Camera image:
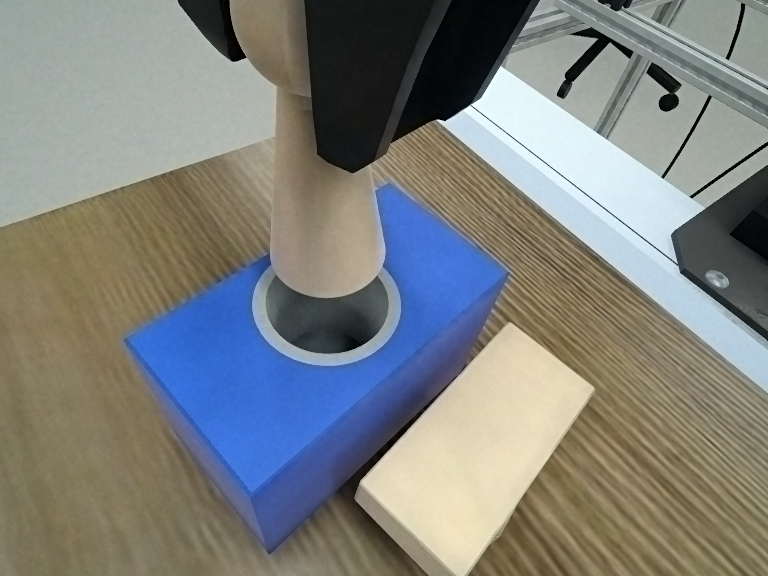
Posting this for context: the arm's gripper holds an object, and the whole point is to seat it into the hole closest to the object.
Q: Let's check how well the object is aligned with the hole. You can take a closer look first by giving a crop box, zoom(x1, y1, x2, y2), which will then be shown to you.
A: zoom(100, 130, 470, 500)
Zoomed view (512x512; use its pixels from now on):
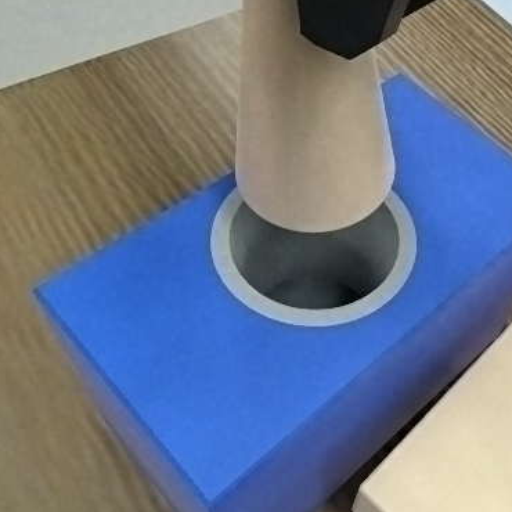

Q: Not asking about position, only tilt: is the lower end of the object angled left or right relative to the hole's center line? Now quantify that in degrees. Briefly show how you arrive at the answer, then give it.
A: Lower end at [316, 168]
20 mm back along its center line: [309, 72]
If it were straight, that would be at [320, 67]
The difference has a component of 11.0 px left
At about 7.68 px/mm, that's 11.0 / 7.68 = 1.4 mm
Its top leans asin(1.4 / 20) = 4° that way, so its lower end points right
=> Right, 4 degrees

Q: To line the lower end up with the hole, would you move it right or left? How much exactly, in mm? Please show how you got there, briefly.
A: Lower end at [316, 168], hole at [315, 235]
Gap along the axis ≈ 17.4 mm
Pushed straight in, it lands at [313, 234]
Its miss has a component of 2.4 px left
Scale that way ≈ 5.78 px/mm
Offset = 2.4 / 5.78 = 0.4 mm
=> Right, 0.4 mm

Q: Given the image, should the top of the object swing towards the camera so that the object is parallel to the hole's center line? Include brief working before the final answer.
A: Lower end at [316, 168]
20 mm back along its center line: [309, 72]
If it were straight, that would be at [320, 67]
The difference has a component of 5.1 px towards the camera
At about 5.07 px/mm, that's 5.1 / 5.07 = 1.0 mm
Its top leans asin(1.0 / 20) = 3° that way, so its lower end points away from the camera
=> No

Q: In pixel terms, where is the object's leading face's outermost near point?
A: [313, 234]

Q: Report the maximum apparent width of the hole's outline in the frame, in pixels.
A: 170 px

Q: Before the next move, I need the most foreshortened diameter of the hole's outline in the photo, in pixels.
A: 137 px

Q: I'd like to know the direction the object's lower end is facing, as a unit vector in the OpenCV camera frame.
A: [-0.05, 0.57, 0.82]
